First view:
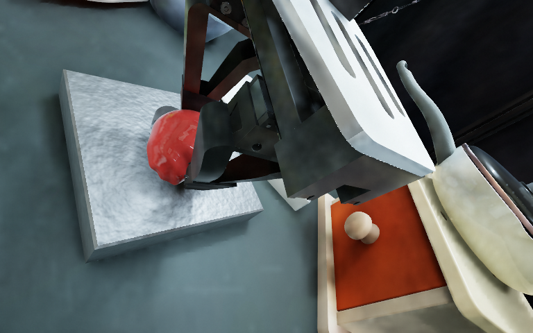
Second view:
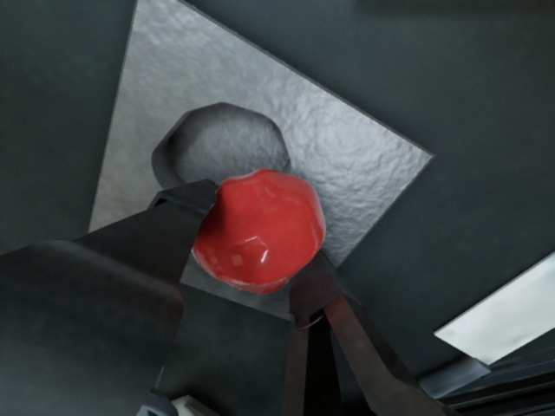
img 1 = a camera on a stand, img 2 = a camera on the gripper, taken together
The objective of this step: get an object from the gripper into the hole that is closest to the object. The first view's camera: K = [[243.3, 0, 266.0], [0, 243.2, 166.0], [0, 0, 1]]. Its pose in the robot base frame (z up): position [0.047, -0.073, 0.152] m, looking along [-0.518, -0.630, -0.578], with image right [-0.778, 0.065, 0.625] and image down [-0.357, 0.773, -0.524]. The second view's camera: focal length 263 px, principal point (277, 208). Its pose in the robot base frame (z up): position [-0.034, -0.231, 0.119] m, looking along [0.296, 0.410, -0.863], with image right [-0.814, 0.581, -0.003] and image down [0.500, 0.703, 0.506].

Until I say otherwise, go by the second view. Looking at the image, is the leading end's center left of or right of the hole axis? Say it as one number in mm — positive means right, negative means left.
18.9
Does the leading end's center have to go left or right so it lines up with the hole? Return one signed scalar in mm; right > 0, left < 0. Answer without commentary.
-18.9
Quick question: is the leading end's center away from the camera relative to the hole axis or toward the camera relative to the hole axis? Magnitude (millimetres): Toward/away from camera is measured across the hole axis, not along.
away, 16.2 mm
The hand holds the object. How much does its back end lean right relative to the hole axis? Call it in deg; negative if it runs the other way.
5.6
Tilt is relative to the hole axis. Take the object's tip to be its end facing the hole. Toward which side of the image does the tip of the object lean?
Left
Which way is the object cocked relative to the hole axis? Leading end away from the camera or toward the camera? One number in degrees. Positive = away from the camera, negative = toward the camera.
2.6
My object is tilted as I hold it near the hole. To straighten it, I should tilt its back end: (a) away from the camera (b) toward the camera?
a
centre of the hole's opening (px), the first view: (186, 135)
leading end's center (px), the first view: (185, 153)
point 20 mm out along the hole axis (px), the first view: (198, 118)
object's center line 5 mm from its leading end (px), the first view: (189, 150)
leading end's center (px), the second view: (260, 229)
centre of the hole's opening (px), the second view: (225, 175)
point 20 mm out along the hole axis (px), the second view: (214, 199)
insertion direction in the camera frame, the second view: [0.00, -0.51, 0.86]
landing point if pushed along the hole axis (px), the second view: (261, 218)
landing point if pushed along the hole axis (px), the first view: (180, 160)
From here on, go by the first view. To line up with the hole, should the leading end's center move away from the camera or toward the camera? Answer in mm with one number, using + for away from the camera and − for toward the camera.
23.9
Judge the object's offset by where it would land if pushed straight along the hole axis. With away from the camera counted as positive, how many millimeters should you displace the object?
23.9 mm
